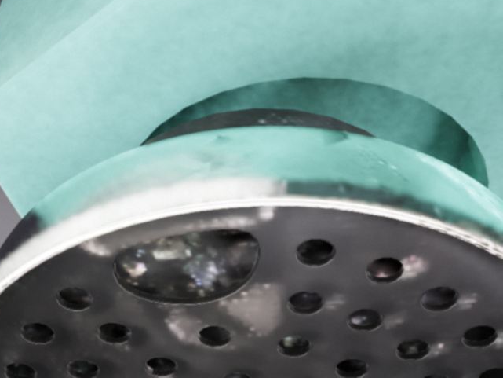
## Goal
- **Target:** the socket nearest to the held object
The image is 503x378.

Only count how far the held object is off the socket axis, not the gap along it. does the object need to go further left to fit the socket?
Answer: no

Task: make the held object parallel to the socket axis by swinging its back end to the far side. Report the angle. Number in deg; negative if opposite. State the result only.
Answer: +11

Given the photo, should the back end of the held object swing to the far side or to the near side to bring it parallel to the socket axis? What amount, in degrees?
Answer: 11° to the far side

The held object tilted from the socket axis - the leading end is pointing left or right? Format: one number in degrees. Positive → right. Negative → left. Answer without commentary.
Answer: -1
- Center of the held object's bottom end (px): (261, 246)
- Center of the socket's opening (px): (300, 207)
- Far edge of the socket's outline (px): (300, 297)
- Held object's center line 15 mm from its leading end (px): (263, 311)
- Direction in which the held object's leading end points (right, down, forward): [0.05, -0.61, 0.79]
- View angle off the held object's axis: 45°
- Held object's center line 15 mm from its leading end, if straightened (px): (262, 321)
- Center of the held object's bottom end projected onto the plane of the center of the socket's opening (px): (260, 209)
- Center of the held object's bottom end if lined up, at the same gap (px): (303, 244)
